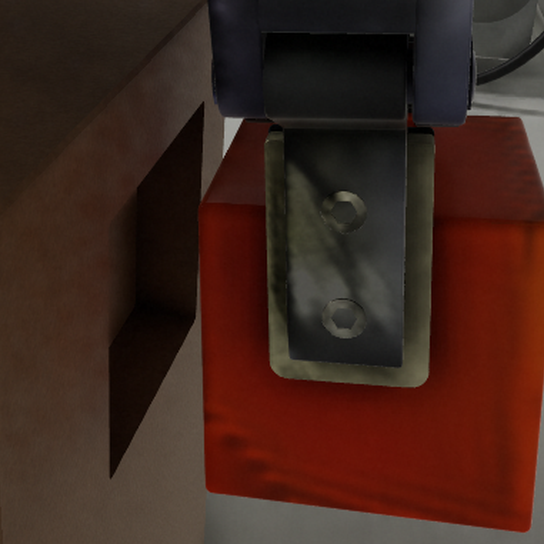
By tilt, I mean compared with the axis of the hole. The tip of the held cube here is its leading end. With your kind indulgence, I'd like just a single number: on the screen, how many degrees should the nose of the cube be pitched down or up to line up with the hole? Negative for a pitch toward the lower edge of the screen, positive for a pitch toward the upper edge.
+7°
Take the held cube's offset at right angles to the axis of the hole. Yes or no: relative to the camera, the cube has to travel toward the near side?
No
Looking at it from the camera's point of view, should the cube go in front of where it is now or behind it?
behind
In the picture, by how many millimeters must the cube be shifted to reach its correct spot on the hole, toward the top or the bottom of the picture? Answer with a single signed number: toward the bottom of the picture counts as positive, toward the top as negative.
+2 mm
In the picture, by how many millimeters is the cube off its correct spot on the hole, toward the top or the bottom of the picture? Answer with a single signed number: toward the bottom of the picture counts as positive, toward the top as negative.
-2 mm
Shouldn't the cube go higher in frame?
No
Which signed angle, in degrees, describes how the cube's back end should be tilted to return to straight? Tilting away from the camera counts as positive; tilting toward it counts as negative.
-2°
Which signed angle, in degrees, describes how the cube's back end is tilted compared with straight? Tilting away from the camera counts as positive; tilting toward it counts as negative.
+2°
